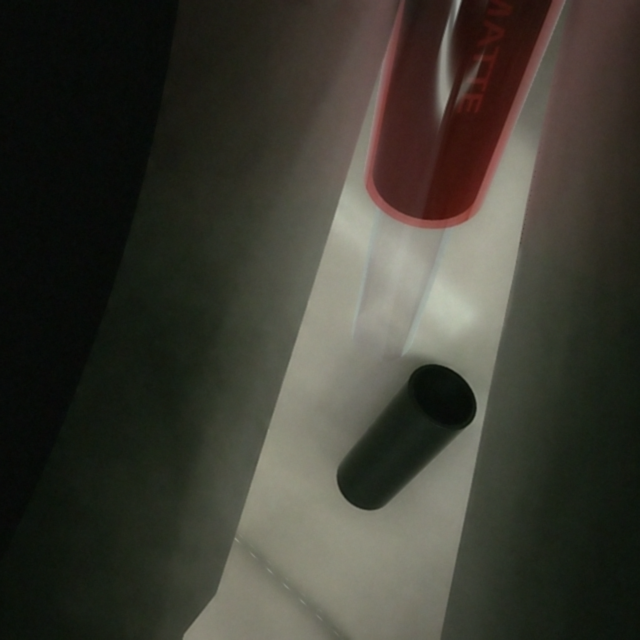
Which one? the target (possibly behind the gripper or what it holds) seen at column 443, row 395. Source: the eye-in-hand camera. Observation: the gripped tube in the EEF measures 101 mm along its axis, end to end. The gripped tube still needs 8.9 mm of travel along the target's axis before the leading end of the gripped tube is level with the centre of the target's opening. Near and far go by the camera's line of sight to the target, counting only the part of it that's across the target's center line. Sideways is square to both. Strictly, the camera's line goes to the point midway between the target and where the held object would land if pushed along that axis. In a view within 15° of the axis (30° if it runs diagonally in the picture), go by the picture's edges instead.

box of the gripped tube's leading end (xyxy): [351, 308, 412, 361]
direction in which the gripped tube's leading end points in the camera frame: [-0.07, 0.53, 0.84]
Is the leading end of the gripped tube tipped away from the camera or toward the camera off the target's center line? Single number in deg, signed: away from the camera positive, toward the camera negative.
13.1
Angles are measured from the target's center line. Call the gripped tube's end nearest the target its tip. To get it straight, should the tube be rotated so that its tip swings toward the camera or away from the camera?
Toward the camera
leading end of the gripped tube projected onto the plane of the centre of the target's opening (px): [362, 363]
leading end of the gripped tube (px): [382, 334]
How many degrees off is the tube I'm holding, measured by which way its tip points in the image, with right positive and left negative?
8.6°
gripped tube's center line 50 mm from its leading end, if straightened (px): [560, 74]
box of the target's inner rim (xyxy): [413, 367, 472, 425]
